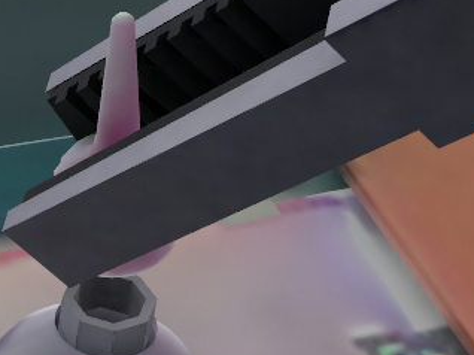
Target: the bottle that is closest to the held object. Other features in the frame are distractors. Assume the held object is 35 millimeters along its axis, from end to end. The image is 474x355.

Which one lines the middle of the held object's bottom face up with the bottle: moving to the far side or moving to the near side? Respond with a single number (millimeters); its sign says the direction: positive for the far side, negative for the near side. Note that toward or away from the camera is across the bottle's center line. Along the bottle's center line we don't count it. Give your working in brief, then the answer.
Leading end at (113,237), bottle at (109,298)
Gap along the axis ≈ 10.1 mm
Pushed straight on, it lands at (104,293)
Its miss has a component of 3.9 px to the far side
Scale that way ≈ 4.95 px/mm
Offset = 3.9 / 4.95 = 0.8 mm
Final answer: -0.8
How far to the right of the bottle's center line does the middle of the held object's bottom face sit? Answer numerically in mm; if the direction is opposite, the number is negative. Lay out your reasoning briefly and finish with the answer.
Leading end at (113,237), bottle at (109,298)
Gap along the axis ≈ 10.1 mm
Pushed straight on, it lands at (104,293)
Its miss has a component of 6.0 px left
Scale that way ≈ 7.48 px/mm
Offset = 6.0 / 7.48 = 0.8 mm
Final answer: -0.8
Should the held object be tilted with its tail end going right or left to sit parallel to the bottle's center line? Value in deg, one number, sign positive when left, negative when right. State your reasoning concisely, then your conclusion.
Leading end at (113,237)
30 mm back along its center line: (120,52)
If it were straight, that would be at (143,53)
The difference has a component of 22.6 px left
At about 8.18 px/mm, that's 22.6 / 8.18 = 2.8 mm
Its tail end leans asin(2.8 / 30) = 5° that way, so its leading end points right
Final answer: -5
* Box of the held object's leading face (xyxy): [50, 196, 177, 278]
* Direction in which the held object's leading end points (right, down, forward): [0.06, 0.73, 0.68]
